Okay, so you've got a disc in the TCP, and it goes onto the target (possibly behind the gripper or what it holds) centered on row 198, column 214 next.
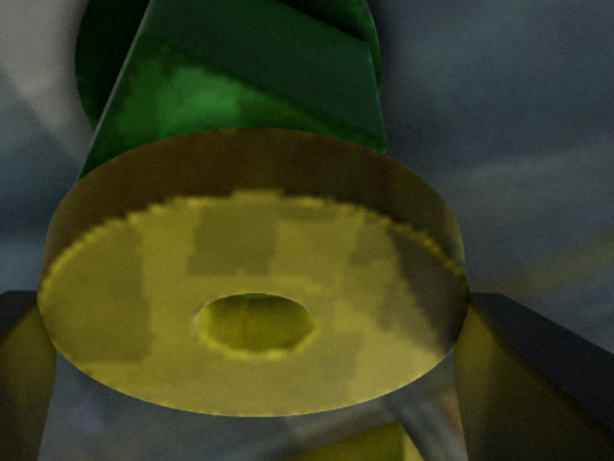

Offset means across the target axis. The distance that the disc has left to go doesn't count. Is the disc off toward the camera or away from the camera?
away from the camera
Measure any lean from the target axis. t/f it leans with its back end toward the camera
false
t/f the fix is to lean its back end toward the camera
true
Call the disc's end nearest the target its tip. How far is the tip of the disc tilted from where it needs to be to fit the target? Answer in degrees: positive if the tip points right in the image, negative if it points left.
-3°
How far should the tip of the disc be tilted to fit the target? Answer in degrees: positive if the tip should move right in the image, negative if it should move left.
+3°
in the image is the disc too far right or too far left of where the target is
too far right
